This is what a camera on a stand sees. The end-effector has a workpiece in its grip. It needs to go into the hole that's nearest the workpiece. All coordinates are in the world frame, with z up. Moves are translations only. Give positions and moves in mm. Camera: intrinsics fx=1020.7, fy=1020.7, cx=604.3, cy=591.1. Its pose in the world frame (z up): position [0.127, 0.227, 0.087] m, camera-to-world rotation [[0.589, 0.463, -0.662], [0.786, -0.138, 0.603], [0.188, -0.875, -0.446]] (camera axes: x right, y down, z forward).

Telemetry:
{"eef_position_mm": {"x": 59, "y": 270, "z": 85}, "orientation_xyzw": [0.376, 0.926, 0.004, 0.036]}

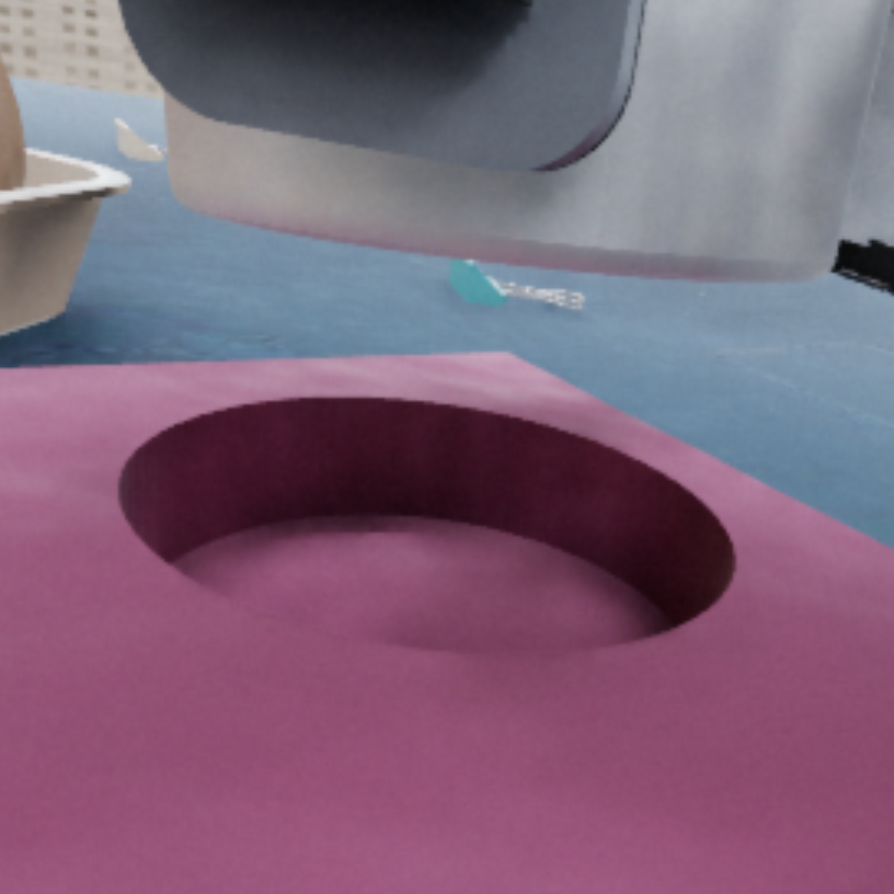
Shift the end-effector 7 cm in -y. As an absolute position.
{"x": 59, "y": 200, "z": 85}
